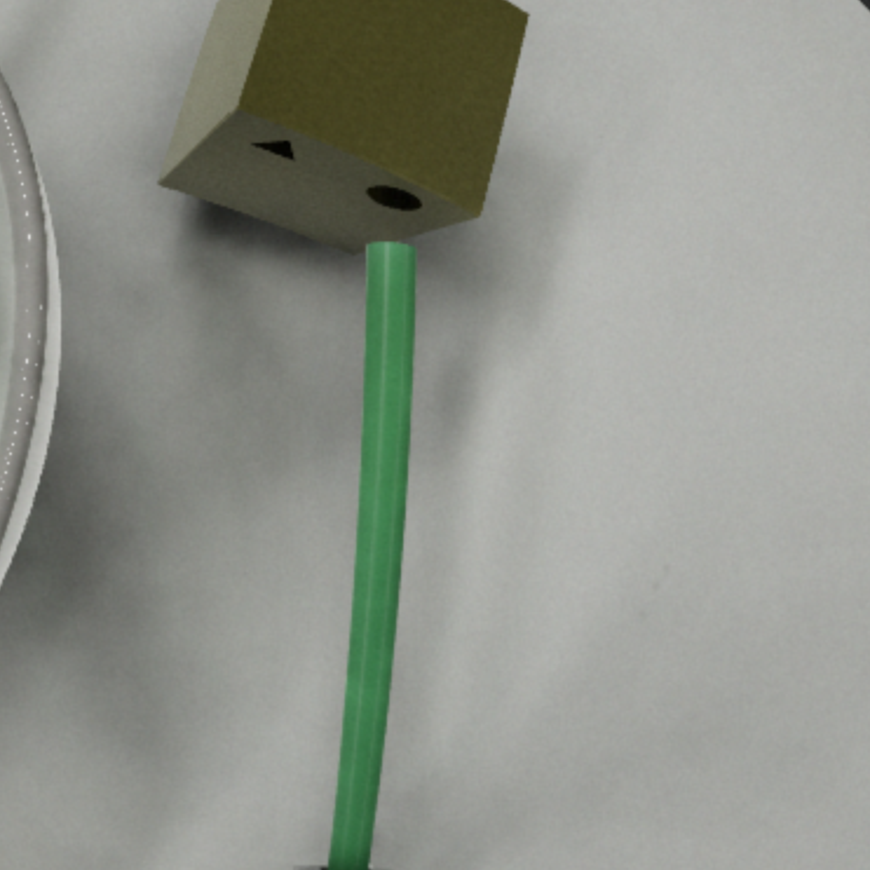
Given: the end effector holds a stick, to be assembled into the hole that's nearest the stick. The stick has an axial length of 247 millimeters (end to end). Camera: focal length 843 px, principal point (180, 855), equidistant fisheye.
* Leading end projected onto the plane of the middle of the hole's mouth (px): (404, 200)
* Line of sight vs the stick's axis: 77°
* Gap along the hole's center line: 9.2 mm
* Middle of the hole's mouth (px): (394, 198)
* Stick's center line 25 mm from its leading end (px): (386, 393)
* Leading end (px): (391, 247)
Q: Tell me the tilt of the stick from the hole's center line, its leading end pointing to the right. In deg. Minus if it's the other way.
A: -13
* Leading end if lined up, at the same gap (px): (381, 245)
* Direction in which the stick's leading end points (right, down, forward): [0.01, -0.87, -0.49]
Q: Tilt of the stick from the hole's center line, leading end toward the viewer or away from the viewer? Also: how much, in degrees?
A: 7° toward
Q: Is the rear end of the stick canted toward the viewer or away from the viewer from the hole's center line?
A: Away
